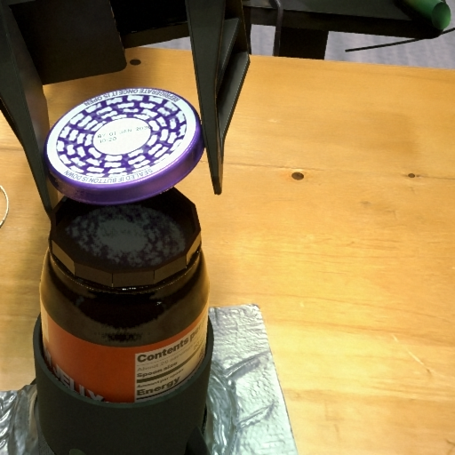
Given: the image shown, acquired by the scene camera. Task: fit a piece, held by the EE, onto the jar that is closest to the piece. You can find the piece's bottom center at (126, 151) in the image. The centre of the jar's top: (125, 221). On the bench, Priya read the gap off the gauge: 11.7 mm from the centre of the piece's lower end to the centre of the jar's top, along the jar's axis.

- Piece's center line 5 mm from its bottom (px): (123, 141)
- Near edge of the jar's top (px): (125, 274)
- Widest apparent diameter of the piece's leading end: 162 px
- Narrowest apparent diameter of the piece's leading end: 98 px
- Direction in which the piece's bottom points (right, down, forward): [0.14, 0.72, 0.68]
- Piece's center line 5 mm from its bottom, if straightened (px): (126, 141)
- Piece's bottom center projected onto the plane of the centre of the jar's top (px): (126, 173)

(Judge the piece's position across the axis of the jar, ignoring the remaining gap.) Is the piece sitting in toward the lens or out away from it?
out

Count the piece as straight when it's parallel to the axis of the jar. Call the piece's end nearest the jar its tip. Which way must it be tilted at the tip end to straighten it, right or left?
left

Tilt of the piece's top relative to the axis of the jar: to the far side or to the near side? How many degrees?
Near side, 1°
